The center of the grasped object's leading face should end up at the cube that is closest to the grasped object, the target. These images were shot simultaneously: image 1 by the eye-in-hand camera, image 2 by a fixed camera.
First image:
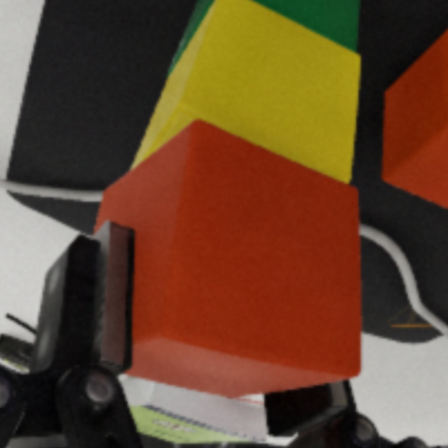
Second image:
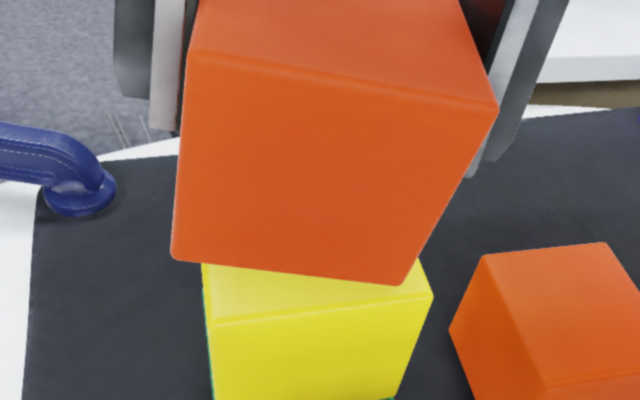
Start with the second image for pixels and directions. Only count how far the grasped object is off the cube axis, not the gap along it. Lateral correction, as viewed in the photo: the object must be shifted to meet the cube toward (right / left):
Right

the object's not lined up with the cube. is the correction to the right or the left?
to the right

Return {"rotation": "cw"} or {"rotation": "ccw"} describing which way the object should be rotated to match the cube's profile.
{"rotation": "ccw"}

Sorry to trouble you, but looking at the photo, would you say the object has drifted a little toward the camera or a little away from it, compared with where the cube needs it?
away

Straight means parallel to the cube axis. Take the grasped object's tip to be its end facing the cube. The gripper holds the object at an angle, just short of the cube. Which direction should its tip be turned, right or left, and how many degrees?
Right, 9 degrees

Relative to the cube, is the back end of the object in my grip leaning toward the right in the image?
Yes

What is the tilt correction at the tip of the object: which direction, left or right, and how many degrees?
Right, 9°
